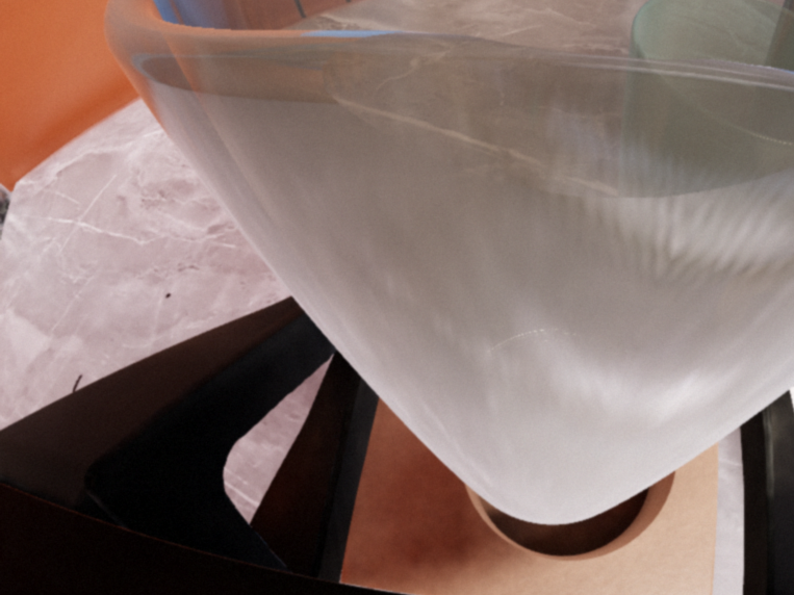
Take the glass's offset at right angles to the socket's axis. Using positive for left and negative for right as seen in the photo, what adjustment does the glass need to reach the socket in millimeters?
-6 mm
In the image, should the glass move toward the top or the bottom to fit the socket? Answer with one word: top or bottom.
bottom
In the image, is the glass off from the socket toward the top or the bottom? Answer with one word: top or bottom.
top
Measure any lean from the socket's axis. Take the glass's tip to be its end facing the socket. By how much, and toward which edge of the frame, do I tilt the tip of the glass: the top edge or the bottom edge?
8° toward the top edge
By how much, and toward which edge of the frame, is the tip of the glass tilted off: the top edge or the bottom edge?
8° toward the bottom edge
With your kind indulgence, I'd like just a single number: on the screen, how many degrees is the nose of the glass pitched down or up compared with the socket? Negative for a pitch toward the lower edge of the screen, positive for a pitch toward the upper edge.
-8°
